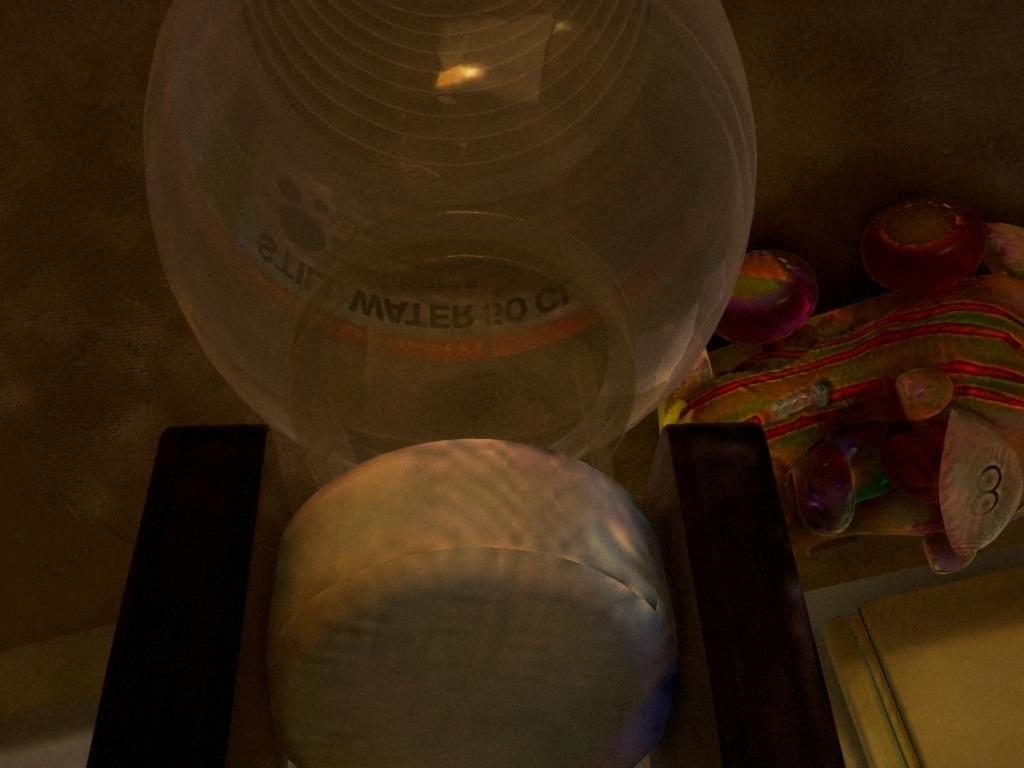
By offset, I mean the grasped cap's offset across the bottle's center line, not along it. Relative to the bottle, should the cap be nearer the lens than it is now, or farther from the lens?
Nearer

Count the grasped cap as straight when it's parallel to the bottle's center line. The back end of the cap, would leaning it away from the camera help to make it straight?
Yes
